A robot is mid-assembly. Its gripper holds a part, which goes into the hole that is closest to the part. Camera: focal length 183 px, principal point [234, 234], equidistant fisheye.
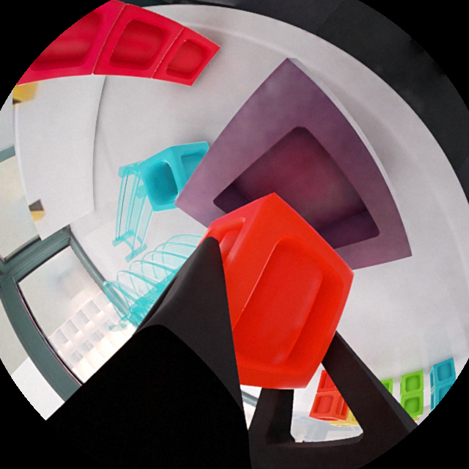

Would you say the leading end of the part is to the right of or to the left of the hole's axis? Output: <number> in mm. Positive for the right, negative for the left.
-2.9
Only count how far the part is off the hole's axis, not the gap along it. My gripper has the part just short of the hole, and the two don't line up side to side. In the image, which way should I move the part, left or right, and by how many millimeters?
Right, 2.9 mm
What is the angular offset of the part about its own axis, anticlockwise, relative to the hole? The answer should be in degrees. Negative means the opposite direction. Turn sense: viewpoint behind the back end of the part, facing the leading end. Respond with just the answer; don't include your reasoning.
0.4
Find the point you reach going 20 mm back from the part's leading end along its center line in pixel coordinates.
[256, 292]
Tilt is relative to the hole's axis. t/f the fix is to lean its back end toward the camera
true
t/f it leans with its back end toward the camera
false
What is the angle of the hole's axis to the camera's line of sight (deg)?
48.4
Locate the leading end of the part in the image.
[279, 243]
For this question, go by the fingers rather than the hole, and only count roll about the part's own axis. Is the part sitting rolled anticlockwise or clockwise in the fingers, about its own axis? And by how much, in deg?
0.5 degrees clockwise
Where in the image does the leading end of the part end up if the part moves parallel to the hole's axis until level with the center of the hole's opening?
[284, 226]
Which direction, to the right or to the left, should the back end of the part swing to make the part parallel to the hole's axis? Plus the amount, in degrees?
7.6 degrees right
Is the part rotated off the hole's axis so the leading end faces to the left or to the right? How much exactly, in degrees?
7.6 degrees right
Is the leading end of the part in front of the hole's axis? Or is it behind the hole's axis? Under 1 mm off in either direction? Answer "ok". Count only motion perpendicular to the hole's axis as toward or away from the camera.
Behind
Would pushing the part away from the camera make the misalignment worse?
Yes
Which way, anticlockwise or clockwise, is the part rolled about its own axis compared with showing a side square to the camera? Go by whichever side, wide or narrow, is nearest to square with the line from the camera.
Clockwise
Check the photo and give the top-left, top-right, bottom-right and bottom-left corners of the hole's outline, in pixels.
[211, 202], [300, 122], [381, 235], [288, 260]
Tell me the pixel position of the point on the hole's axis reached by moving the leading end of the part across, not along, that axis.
[290, 234]
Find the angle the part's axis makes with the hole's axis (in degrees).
12.5
